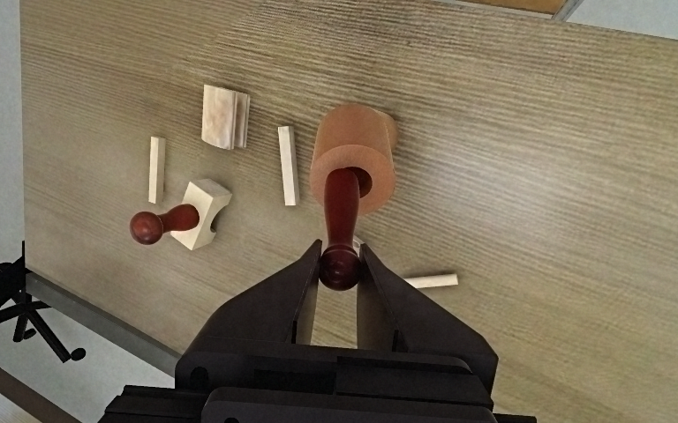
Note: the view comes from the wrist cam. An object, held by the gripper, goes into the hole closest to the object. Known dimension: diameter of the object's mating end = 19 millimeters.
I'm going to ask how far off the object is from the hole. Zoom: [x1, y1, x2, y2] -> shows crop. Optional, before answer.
[270, 120, 420, 270]
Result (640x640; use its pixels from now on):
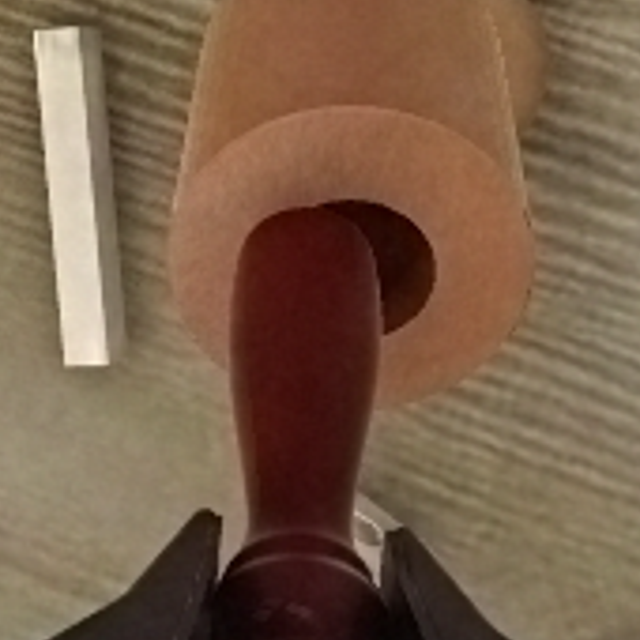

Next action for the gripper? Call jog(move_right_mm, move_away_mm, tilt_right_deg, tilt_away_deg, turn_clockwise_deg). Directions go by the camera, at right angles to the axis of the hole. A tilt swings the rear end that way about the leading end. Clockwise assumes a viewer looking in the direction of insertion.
jog(5.7, 2.6, 0, 0, 0)

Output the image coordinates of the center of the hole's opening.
[350, 273]

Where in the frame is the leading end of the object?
[306, 262]

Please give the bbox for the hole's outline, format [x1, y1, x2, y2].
[264, 199, 436, 341]

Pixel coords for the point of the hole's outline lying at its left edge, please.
[264, 271]

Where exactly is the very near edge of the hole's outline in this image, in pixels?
[352, 199]

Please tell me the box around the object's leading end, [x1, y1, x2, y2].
[238, 203, 375, 316]

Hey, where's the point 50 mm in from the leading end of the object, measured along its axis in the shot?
[296, 537]

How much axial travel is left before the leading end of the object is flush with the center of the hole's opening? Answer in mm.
1 mm

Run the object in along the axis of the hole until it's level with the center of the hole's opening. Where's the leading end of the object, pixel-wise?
[306, 256]
